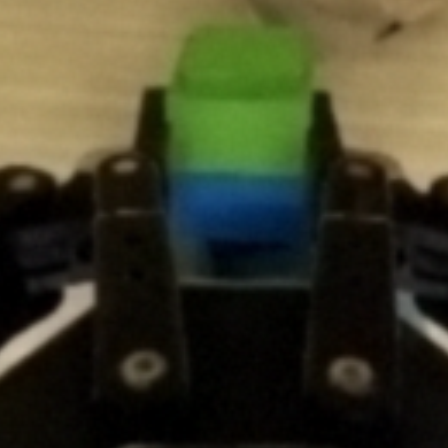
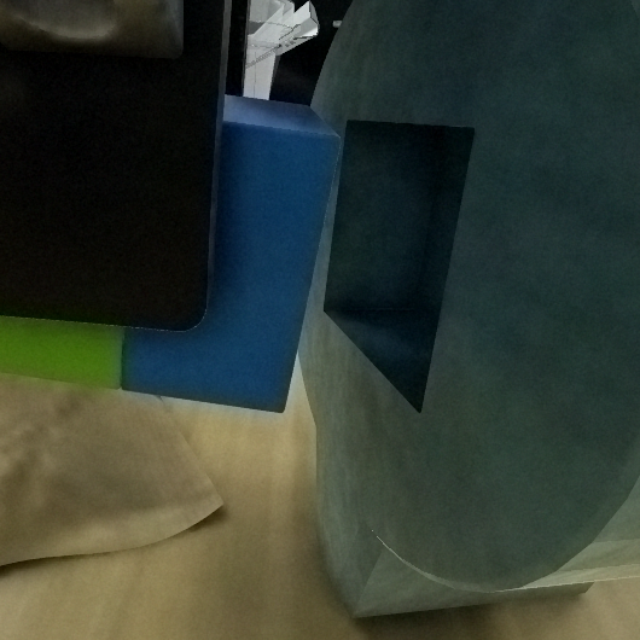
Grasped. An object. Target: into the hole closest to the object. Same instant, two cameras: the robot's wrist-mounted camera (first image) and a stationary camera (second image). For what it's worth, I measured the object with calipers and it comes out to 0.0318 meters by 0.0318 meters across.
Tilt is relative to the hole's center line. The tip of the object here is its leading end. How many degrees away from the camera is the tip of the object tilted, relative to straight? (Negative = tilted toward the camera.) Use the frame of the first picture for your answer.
5°
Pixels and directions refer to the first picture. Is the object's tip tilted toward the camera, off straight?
No.
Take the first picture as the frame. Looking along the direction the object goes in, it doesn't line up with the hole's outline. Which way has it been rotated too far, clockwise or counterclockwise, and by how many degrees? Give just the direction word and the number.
clockwise 7
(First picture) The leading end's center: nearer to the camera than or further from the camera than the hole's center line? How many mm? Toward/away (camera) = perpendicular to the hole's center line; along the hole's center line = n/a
Nearer, 0.4 mm
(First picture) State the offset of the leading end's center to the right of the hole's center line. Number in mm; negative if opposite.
-0.5
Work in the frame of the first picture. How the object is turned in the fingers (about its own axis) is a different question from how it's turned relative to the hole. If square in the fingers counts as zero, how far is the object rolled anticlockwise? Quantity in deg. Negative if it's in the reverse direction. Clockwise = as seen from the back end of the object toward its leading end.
-6
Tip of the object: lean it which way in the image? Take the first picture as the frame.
Right
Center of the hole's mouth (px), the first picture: (256, 236)
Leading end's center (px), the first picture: (245, 201)
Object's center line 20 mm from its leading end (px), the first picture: (244, 134)
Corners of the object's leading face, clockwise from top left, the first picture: (192, 163), (308, 168), (306, 244), (173, 237)
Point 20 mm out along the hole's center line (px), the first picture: (239, 172)
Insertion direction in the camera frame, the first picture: [0.22, 0.88, 0.43]
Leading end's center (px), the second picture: (298, 240)
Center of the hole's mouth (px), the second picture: (378, 244)
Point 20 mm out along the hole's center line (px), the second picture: (235, 240)
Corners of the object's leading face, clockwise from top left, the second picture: (309, 105), (342, 137), (284, 415), (274, 295)
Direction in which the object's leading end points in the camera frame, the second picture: [0.99, 0.14, -0.01]
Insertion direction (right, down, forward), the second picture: [0.99, 0.02, 0.17]
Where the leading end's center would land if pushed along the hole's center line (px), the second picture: (380, 242)
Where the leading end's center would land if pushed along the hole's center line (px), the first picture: (254, 237)
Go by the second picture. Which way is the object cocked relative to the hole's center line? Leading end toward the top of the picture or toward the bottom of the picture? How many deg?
Down, 7°
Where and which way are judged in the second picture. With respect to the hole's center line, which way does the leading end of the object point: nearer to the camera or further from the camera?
Nearer
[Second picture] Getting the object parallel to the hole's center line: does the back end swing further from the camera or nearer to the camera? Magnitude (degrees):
Nearer, 11°
